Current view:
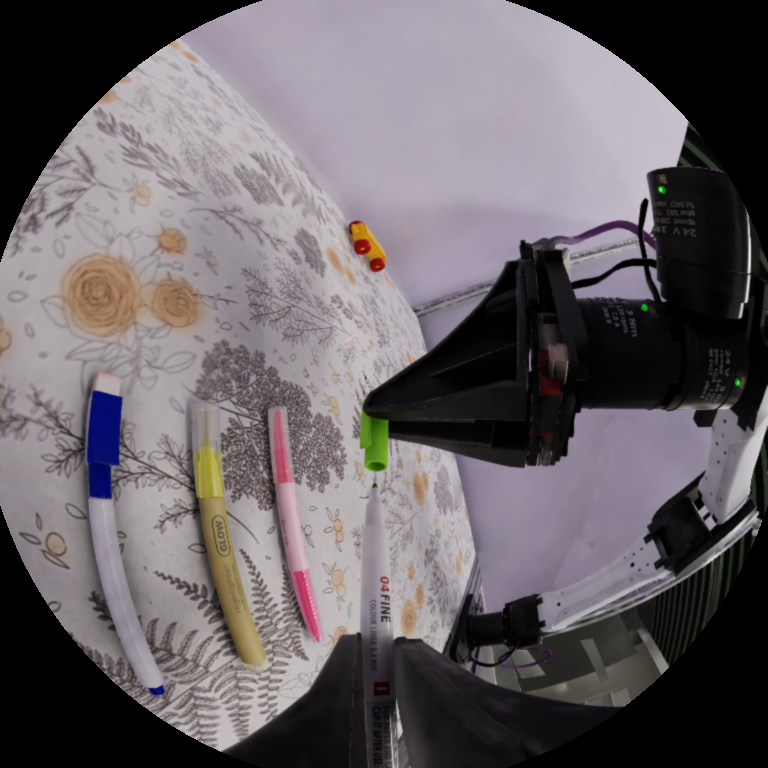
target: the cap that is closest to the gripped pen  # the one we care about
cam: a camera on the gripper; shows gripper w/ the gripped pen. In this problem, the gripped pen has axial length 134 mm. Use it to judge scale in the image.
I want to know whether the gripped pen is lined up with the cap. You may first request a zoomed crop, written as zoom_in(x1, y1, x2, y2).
zoom_in(310, 410, 460, 560)
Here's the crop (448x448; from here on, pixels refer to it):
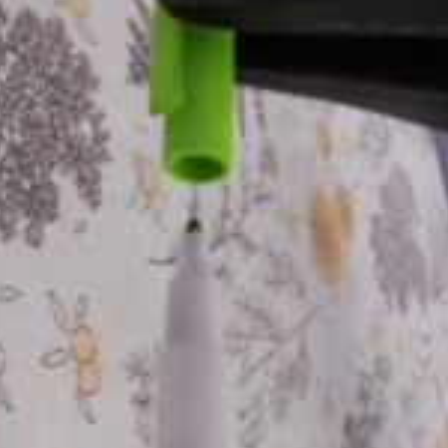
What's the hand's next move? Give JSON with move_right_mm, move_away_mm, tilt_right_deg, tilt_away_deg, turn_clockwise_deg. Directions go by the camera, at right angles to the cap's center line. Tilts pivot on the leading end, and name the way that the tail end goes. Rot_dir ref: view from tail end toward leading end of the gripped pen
{"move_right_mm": 0.2, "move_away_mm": 5.9, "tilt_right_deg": -2, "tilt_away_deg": 12, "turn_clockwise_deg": 0}
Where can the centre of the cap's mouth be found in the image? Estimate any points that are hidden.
[196, 168]
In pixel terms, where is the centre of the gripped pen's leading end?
[194, 217]
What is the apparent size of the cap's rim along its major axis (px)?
54
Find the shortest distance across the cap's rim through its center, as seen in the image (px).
25
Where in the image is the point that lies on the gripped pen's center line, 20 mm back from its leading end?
[194, 338]
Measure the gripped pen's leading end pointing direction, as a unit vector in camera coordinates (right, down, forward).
[-0.02, -0.54, 0.84]
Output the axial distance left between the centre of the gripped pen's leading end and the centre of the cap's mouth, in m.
0.011
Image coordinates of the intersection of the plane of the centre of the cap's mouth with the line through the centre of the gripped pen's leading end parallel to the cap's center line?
[196, 149]
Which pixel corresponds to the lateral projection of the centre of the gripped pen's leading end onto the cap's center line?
[194, 233]
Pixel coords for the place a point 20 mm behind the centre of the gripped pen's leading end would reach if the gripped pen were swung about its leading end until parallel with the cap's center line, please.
[189, 350]
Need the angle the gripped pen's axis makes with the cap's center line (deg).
13
